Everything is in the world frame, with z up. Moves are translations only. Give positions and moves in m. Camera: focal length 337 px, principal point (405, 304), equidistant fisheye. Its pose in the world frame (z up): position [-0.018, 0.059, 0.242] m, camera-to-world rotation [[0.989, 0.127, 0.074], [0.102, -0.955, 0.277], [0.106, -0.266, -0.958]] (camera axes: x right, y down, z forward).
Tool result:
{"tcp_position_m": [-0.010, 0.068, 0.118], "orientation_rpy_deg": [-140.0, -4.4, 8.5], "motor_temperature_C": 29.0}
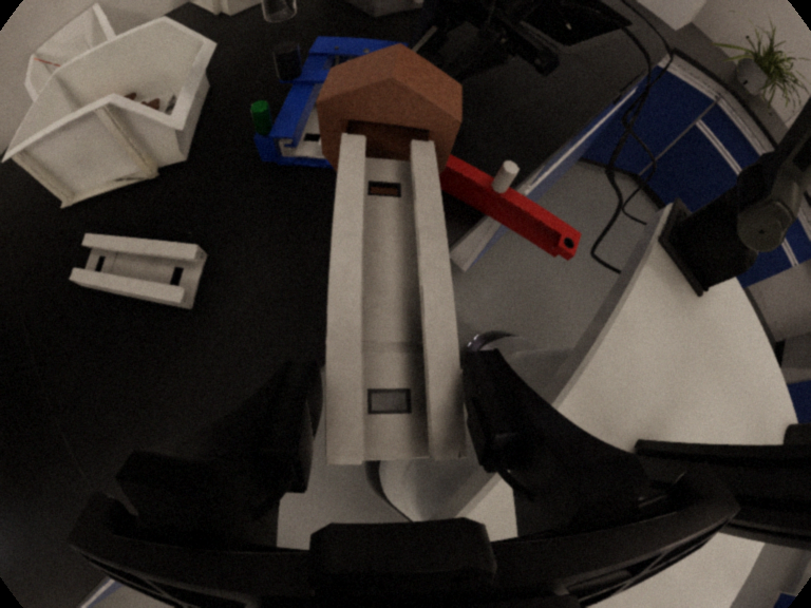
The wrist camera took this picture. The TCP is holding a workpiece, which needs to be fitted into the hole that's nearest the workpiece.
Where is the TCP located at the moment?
[-0.010, 0.068, 0.118]

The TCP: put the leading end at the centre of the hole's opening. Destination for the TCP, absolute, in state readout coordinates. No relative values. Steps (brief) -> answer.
Now at [-0.010, 0.068, 0.118]
Move by [-0.002, 0.009, 0.000]
x: -0.010 - 0.002 = -0.012
y: 0.068 + 0.009 = 0.077
z: 0.118 + 0.000 = 0.118
Answer: [-0.012, 0.077, 0.118]

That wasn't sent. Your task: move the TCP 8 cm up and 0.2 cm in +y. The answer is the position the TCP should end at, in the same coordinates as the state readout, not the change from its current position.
[-0.010, 0.070, 0.198]
